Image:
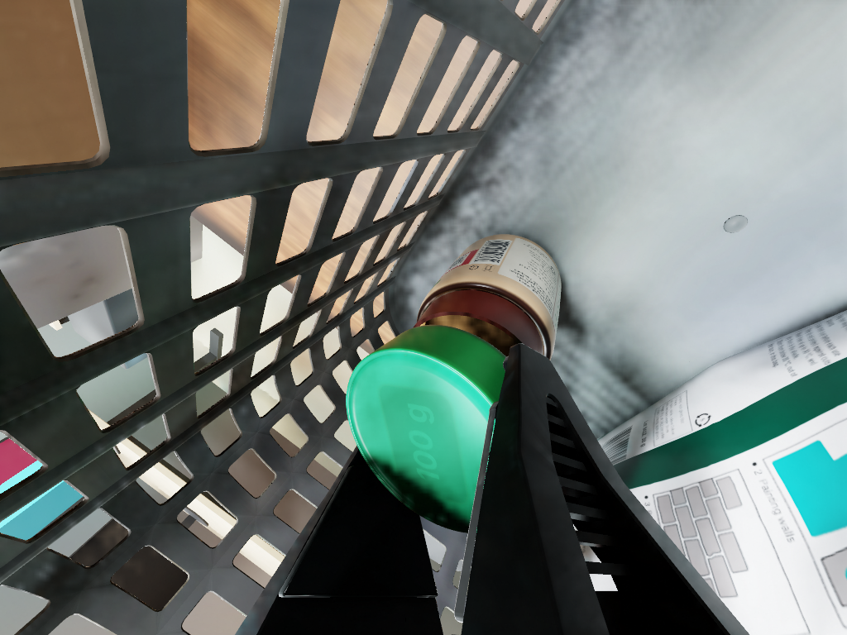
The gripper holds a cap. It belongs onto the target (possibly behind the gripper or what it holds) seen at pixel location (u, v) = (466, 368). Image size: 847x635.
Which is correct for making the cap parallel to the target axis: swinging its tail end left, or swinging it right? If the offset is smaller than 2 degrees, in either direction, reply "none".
Right

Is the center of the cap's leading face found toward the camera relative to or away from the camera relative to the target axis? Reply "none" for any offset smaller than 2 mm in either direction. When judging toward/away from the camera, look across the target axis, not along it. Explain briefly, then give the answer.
Leading end at [449, 411], target at [466, 368]
Gap along the axis ≈ 25.8 mm
Pushed straight on, it lands at [469, 365]
Its miss has a component of 4.6 px toward the camera
Scale that way ≈ 1.62 px/mm
Offset = 4.6 / 1.62 = 2.8 mm
=> Toward

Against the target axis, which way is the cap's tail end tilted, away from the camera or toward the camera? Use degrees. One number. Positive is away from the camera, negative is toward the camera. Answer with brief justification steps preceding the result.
Leading end at [449, 411]
10 mm back along its center line: [436, 426]
If it were straight, that would be at [440, 433]
The difference has a component of 2.8 px toward the camera
At about 1.63 px/mm, that's 2.8 / 1.63 = 1.7 mm
Its tail end leans asin(1.7 / 10) = 10° that way, so its leading end points away from the camera
=> -10

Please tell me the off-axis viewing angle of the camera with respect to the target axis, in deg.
46 degrees

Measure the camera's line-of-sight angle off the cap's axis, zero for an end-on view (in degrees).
45 degrees

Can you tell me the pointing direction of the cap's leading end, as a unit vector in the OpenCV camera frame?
[0.53, -0.31, 0.79]

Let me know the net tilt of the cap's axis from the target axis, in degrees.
15 degrees
